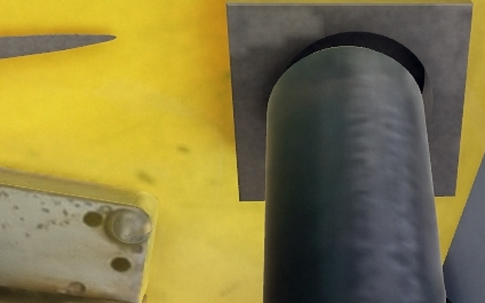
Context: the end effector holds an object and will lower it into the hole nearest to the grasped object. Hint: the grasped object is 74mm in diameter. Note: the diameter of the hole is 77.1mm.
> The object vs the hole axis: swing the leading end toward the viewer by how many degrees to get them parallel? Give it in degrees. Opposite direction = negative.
-5

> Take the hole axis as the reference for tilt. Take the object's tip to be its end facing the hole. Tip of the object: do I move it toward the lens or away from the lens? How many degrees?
Away from the lens, 5°

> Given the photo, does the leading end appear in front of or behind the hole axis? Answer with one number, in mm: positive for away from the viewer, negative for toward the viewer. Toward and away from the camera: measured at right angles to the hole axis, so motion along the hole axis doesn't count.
-1
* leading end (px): [346, 109]
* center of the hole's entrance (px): [355, 105]
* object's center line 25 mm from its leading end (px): [347, 141]
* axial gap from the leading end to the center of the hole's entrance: 5 mm
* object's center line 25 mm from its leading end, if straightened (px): [347, 137]
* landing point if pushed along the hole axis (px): [345, 104]
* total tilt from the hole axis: 5°
